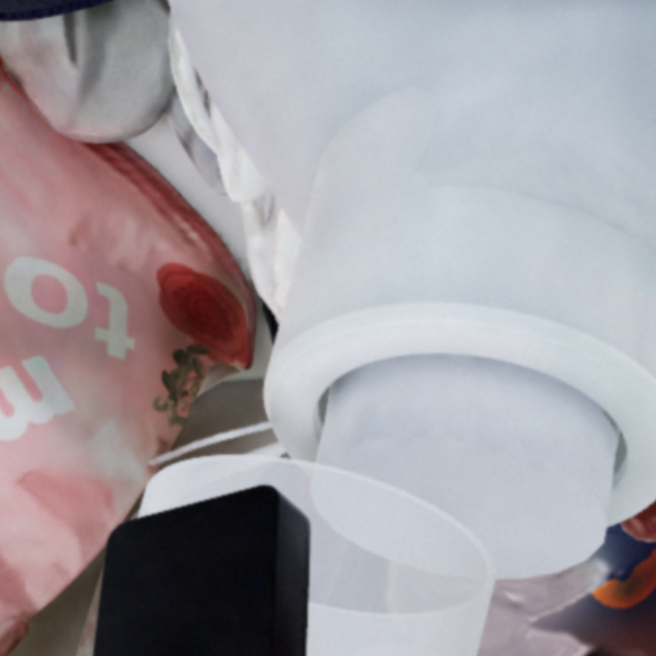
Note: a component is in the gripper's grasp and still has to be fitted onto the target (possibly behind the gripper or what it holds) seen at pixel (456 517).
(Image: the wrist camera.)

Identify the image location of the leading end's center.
[319, 544]
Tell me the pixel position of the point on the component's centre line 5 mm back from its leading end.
[310, 579]
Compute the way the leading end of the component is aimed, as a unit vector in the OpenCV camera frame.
[0.22, -0.91, 0.35]
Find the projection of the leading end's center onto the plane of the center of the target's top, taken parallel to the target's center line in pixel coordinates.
[333, 482]
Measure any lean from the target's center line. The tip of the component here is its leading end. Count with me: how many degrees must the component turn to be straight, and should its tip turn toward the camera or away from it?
1.6 degrees, away from the camera.
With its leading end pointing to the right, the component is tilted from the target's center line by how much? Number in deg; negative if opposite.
2.1
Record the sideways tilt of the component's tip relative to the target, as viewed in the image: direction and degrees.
Right, 2.1°
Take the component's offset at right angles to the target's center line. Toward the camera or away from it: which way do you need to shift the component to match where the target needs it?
Away
